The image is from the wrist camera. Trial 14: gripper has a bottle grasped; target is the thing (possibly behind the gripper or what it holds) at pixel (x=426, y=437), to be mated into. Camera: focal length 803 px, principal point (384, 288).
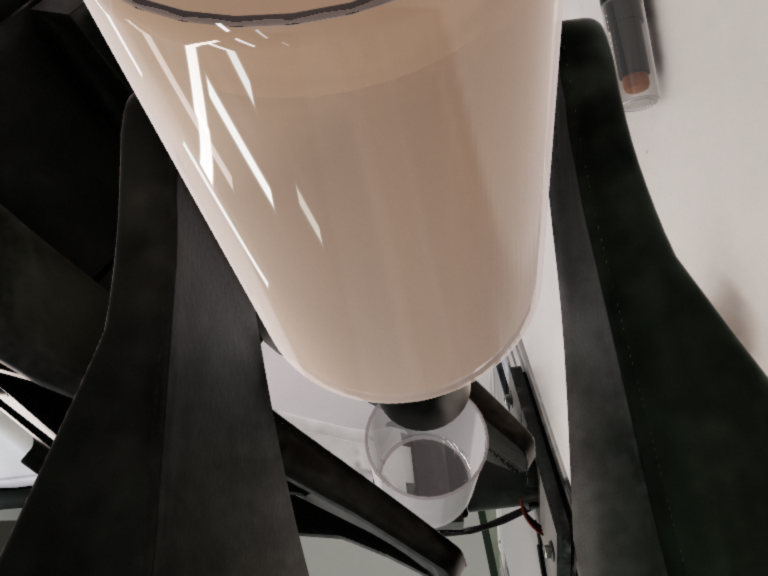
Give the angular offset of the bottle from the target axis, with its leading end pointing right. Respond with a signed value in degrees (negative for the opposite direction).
+5.8
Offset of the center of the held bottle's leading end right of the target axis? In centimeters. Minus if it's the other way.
-0.08
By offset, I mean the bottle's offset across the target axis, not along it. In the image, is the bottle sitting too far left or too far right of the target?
Left
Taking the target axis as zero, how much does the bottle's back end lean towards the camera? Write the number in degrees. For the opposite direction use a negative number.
+0.9
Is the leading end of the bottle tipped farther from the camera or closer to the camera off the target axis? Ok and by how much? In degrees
farther, 0.9°
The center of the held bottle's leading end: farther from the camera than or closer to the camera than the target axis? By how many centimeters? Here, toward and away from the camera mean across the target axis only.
farther, 0.46 cm
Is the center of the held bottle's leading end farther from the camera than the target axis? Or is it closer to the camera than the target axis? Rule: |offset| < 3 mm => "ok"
farther
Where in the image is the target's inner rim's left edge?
(367, 434)
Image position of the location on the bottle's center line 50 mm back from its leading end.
(388, 226)
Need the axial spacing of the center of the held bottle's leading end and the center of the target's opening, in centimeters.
1.12 cm
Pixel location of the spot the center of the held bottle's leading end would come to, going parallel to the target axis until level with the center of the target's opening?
(423, 414)
